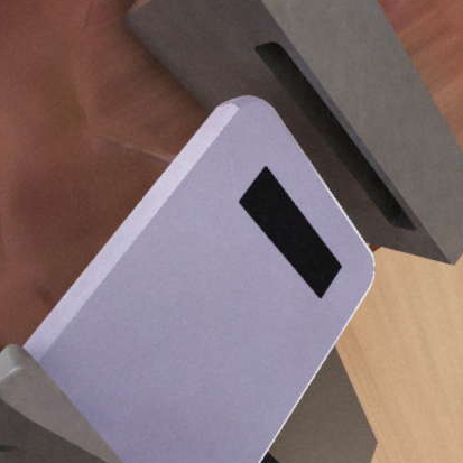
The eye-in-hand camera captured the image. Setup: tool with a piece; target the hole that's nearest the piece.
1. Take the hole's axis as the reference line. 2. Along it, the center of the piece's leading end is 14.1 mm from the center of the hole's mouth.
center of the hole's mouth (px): [346, 150]
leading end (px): [318, 186]
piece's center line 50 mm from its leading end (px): [230, 310]
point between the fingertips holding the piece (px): [128, 441]
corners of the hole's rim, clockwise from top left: [252, 47], [278, 39], [420, 232], [392, 226]
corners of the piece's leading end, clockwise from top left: [244, 99], [267, 93], [378, 258], [356, 256]
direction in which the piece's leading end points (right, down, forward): [0.55, -0.80, 0.23]
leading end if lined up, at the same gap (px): [320, 186]
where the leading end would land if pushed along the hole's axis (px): [343, 151]

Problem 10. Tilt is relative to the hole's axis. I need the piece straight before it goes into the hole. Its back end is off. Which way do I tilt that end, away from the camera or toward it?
Away from the camera.

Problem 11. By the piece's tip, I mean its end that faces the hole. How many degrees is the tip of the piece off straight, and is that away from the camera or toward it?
11°, away from the camera

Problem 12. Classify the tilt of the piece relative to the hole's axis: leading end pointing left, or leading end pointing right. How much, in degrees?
0°
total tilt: 11°
